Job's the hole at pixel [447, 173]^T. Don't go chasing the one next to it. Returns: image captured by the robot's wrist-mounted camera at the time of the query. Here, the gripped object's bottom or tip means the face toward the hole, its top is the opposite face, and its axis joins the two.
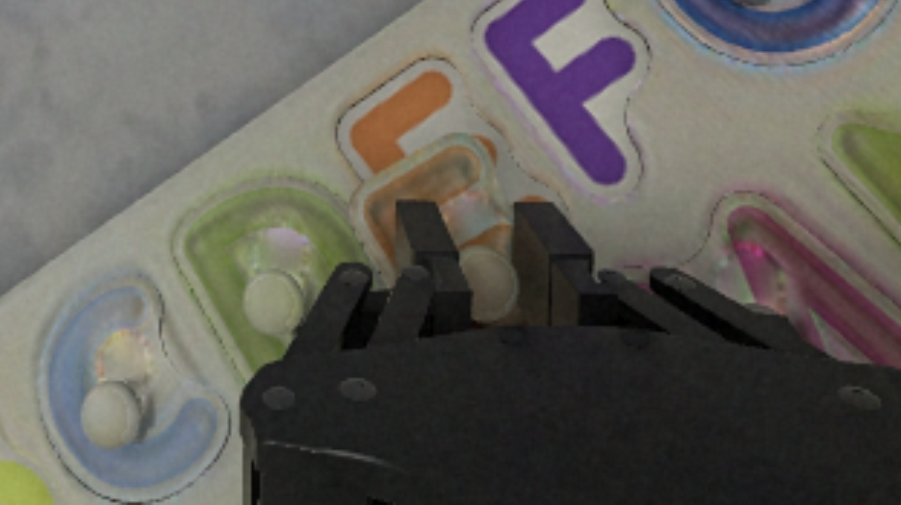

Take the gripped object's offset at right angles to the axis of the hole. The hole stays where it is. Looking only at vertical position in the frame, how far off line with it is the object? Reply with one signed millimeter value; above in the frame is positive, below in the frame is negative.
-18.1 mm
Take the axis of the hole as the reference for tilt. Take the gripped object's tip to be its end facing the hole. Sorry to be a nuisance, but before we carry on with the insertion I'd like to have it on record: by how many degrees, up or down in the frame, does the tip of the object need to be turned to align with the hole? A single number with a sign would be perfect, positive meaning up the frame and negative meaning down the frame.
+4°
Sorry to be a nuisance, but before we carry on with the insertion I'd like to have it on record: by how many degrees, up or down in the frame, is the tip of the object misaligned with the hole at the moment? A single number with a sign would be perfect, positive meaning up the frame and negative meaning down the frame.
-4°
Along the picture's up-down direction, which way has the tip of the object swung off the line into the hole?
Downward
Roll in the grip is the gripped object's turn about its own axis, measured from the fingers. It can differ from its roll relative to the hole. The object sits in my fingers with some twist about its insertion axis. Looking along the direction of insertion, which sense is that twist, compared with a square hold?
Counterclockwise
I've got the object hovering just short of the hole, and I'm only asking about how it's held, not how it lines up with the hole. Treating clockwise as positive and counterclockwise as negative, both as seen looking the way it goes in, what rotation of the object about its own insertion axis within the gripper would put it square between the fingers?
31°
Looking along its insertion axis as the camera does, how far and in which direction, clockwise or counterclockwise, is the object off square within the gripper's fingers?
It's 31° counterclockwise off square in the fingers.
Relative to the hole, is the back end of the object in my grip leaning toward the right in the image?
Yes
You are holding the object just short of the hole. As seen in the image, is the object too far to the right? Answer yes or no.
Yes
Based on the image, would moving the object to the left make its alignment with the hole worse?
No
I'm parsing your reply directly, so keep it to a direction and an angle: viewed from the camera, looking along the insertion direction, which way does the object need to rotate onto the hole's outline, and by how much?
counterclockwise 4°
